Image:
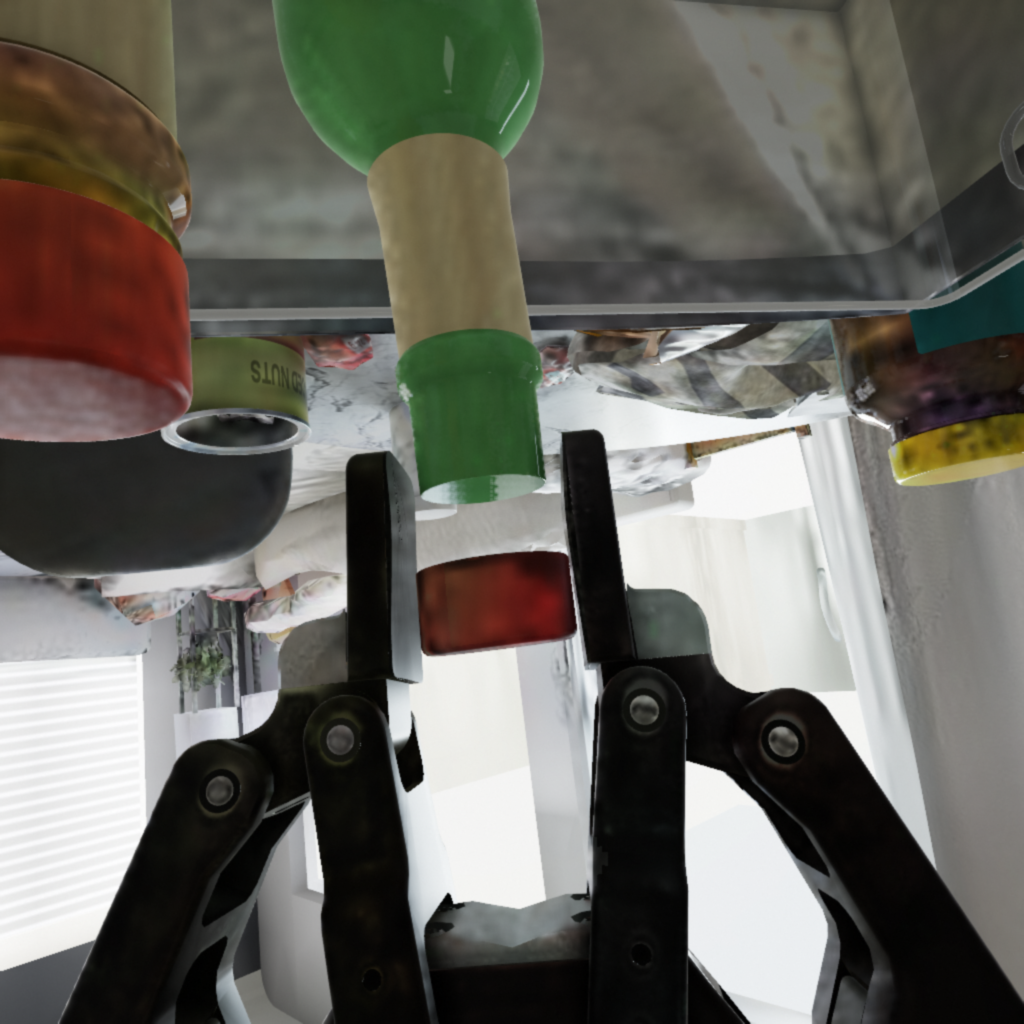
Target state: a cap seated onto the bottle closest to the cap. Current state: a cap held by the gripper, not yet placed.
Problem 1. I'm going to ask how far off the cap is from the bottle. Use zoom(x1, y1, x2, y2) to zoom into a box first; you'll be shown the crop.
zoom(320, 400, 650, 730)
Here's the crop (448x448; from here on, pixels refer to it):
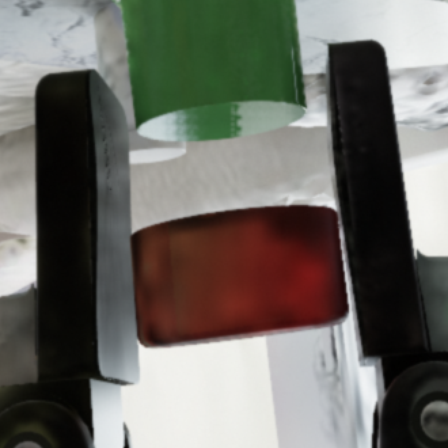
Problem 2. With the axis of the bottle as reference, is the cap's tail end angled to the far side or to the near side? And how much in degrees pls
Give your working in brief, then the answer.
If it were straight, the cap would be seen about 84° from end-on
It's seen about 82° from end-on
Its tail end leans 84 - 82 = 2° to the near side, so its leading end points to the far side
=> near side, 2°
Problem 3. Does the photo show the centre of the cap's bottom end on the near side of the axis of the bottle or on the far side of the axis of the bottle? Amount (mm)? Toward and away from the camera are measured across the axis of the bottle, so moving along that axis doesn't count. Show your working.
Leading end at [233, 225], bottle at [222, 122]
Gap along the axis ≈ 13.2 mm
Pushed straight on, it lands at [221, 115]
Its miss has a component of 7.1 px to the near side
Scale that way ≈ 1.77 px/mm
Offset = 7.1 / 1.77 = 4.0 mm
=> near side, 4.0 mm
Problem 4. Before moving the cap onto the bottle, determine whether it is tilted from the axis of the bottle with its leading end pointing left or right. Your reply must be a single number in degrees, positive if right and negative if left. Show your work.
Leading end at [233, 225]
10 mm back along its center line: [244, 310]
If it were straight, that would be at [243, 310]
The difference has a component of 0.6 px right
At about 8.68 px/mm, that's 0.6 / 8.68 = 0.1 mm
Its tail end leans asin(0.1 / 10) = 1° that way, so its leading end points left
=> -1
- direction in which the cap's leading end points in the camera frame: [-0.12, -0.97, 0.21]
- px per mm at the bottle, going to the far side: 1.7
